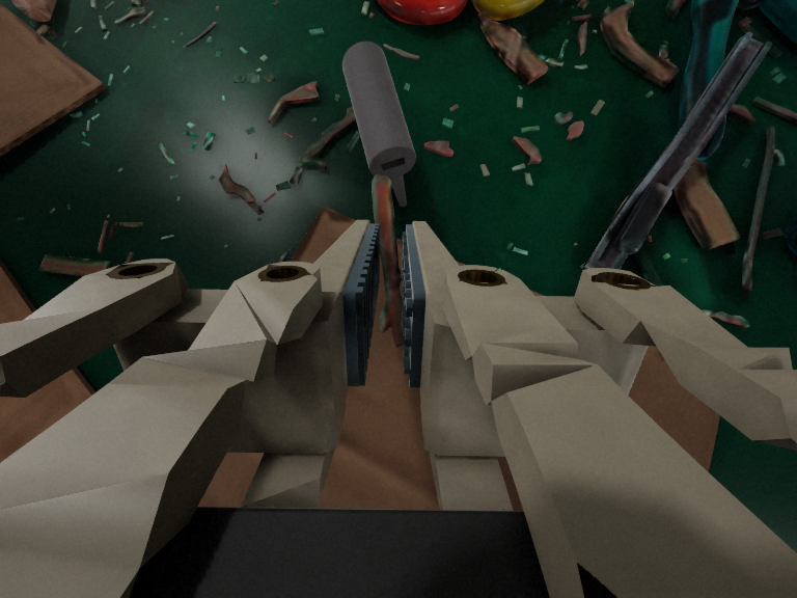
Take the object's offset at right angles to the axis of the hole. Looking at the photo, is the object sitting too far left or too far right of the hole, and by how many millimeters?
Too far left, 5.4 mm
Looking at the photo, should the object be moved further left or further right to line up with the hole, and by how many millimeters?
Further right, 5.4 mm
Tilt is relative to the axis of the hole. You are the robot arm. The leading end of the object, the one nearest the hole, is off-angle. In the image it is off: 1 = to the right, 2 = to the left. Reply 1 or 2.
1
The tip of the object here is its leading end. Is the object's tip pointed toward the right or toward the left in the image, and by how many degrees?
Toward the right, 9°
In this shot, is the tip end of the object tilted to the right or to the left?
It's tilted to the right.
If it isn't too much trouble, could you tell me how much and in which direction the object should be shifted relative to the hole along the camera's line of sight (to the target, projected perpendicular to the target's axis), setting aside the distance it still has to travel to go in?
8.2 mm away from the camera
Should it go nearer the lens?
No
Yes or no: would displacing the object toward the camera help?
No
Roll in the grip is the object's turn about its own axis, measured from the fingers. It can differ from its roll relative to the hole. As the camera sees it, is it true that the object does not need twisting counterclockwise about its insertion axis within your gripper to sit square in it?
Yes
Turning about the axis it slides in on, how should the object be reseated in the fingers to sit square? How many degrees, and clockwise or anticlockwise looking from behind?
8 degrees clockwise
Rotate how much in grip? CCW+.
-8°
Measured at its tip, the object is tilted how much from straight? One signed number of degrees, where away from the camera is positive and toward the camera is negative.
-10°
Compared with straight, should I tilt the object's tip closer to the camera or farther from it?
Farther from the camera.
